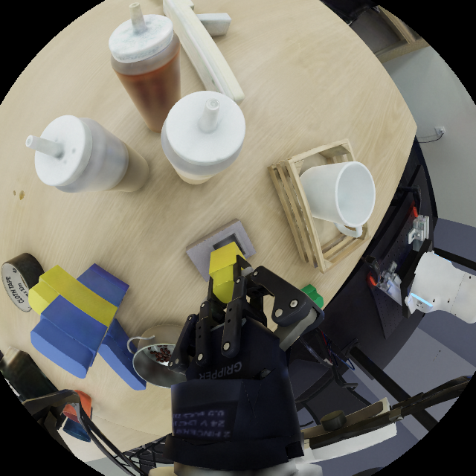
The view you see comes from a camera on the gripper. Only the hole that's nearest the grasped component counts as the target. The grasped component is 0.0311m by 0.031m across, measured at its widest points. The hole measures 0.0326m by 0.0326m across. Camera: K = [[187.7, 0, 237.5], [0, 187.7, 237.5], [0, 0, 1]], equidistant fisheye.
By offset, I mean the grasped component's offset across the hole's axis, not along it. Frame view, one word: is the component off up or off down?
down
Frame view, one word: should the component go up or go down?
up
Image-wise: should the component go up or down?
Up
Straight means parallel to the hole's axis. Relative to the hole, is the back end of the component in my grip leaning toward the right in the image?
No
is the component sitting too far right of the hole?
no
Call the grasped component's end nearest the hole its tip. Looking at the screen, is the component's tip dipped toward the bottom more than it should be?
No
